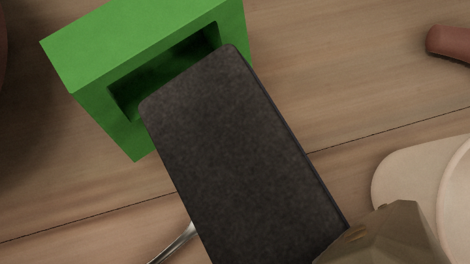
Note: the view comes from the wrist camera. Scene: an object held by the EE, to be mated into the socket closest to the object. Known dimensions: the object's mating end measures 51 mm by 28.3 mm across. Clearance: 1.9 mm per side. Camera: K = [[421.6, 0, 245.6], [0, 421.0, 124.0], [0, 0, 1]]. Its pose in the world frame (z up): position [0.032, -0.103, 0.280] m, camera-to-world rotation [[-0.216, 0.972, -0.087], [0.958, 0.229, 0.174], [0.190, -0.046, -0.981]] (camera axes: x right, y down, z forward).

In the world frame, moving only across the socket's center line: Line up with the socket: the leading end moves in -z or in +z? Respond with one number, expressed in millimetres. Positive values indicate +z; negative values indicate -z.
4
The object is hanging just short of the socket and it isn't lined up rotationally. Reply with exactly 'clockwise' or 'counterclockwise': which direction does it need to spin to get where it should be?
clockwise
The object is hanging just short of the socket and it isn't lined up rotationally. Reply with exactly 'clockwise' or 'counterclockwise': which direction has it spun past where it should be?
counterclockwise
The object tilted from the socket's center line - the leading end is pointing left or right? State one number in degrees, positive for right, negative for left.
8.2
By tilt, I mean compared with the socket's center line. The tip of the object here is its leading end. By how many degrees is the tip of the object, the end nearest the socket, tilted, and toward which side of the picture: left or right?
8.2° to the right
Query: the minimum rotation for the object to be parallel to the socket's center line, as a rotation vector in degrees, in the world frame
[4, -8, 6]
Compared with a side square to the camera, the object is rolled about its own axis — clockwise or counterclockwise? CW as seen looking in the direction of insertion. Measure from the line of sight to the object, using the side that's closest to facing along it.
Counterclockwise
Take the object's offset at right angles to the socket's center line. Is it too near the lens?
No
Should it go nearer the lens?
Yes
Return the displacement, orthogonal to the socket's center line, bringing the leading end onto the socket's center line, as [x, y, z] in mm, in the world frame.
[3.5, -6.5, 4.3]
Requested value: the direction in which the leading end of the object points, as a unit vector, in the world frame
[-0.73, -0.59, -0.35]
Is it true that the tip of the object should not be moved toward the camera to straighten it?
Yes
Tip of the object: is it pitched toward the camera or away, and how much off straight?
Toward, 7.2°
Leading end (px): (193, 80)
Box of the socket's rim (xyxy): [104, 19, 226, 123]
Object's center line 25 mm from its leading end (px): (218, 125)
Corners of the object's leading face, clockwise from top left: (135, 100), (227, 39), (245, 61), (165, 114)
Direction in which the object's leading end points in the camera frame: [-0.48, -0.83, 0.30]
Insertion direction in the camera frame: [-0.57, -0.71, 0.41]
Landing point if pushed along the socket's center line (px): (187, 71)
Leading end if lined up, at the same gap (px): (178, 82)
